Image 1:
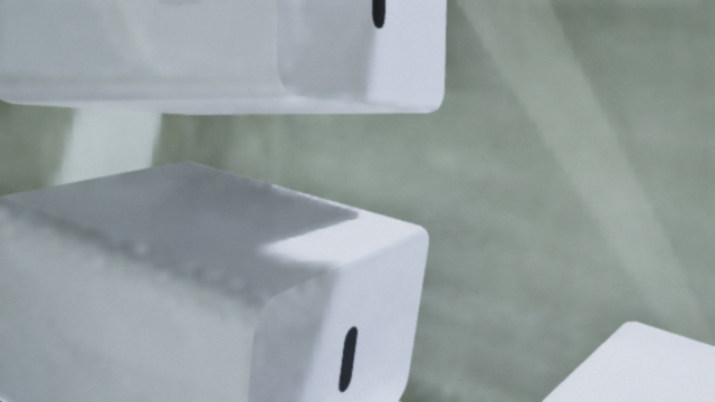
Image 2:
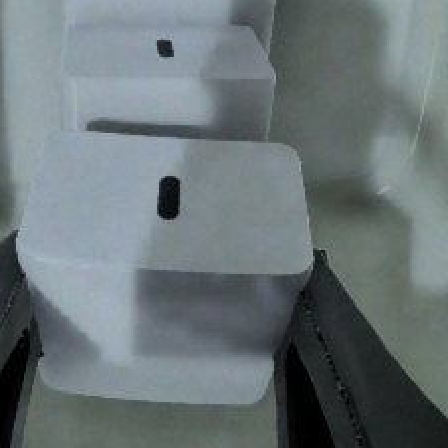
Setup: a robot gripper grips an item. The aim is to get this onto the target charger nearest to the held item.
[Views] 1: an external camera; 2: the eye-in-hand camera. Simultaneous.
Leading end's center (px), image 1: [228, 108]
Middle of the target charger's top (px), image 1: [217, 211]
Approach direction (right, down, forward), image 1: [-0.12, 0.96, 0.26]
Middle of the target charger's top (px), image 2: [165, 176]
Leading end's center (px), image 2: [165, 221]
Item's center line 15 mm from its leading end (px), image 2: [161, 290]
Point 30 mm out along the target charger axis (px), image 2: [182, 284]
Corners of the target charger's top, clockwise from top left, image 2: [63, 77], [275, 77], [251, 254], [68, 257]
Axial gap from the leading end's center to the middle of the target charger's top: 13 mm
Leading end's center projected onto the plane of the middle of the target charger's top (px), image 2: [160, 178]
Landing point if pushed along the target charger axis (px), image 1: [219, 208]
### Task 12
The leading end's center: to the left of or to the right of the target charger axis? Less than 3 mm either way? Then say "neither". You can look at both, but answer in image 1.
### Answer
neither
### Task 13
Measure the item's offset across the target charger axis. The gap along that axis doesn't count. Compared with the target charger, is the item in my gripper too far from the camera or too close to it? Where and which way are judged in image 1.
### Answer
It's too far from the camera.
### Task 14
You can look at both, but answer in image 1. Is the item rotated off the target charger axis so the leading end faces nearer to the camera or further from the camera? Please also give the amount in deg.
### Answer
12.5 deg nearer
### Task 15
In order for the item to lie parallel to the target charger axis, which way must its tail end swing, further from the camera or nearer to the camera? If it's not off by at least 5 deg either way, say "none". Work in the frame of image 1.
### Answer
Nearer
